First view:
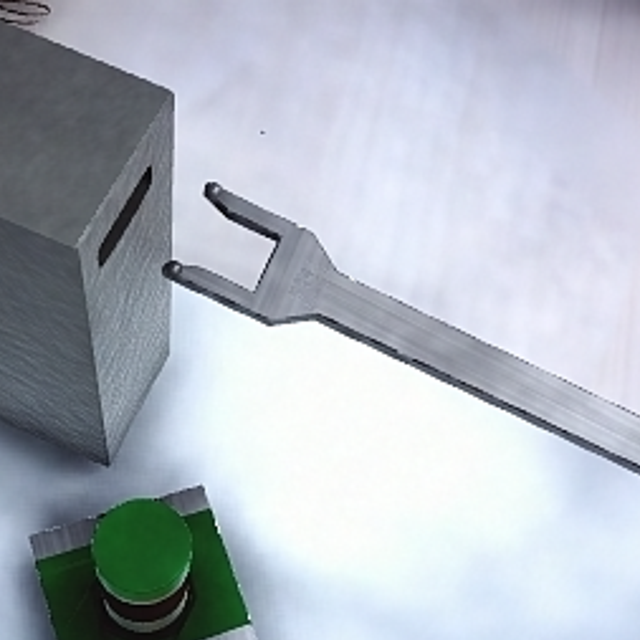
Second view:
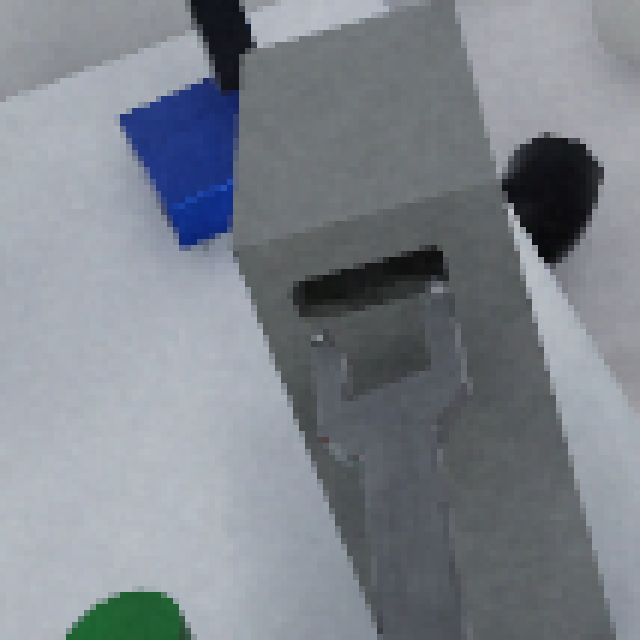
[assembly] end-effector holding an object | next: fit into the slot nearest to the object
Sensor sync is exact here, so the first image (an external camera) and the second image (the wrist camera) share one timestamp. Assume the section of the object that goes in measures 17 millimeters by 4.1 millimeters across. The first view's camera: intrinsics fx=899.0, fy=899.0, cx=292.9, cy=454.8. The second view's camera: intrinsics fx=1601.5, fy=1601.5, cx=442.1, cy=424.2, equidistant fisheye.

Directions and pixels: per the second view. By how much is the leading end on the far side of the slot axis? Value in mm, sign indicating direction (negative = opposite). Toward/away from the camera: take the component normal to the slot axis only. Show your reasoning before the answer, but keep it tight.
The second view: leading end at (378, 310), slot at (370, 285)
The first view: leading end at (184, 226), slot at (125, 216)
Let g be the gap along the axis, d the offset away from the second view's camera, and s the offset to the right in the second view
s ≈ 0.7 mm
In the second view it looks 2.9 mm out along the axis: 0.51 g + 0.86 d = 2.9
In the first view it looks 8.6 mm out along the axis: 0.96 g + 0.21 d + 0.2 s = 8.6
Solving: g = 9.3 mm, d = -2.1 mm
So: -2.1
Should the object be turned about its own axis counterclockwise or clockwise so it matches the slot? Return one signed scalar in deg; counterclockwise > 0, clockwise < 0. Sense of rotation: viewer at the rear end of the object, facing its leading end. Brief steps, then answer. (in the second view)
Across its leading end, its midline runs from (311, 338) to (448, 282)
Matched to the slot, that would run from (306, 329) to (451, 291)
So it's rolled about 9° counterclockwise
So: -9
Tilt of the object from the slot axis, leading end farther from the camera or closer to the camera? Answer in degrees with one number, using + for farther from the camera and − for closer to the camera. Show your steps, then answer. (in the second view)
Leading end at (378, 310)
30 mm back along its center line: (404, 493)
If it were straight, that would be at (395, 472)
The difference has a component of 21.8 px farther from the camera
At about 8.06 px/mm, that's 21.8 / 8.06 = 2.7 mm
Its rear end leans asin(2.7 / 30) = 5° that way, so its leading end points closer to the camera
So: -5
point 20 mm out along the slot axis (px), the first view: (245, 266)
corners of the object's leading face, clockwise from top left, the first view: (208, 175), (206, 187), (160, 278), (160, 268)
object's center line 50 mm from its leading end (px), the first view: (478, 366)
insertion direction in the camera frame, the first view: [-0.92, -0.39, 0.03]
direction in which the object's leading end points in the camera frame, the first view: [-0.91, -0.42, -0.06]
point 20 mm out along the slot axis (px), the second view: (379, 380)
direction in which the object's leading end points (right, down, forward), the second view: [-0.11, -0.65, 0.75]
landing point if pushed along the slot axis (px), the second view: (374, 268)
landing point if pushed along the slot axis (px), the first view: (128, 203)
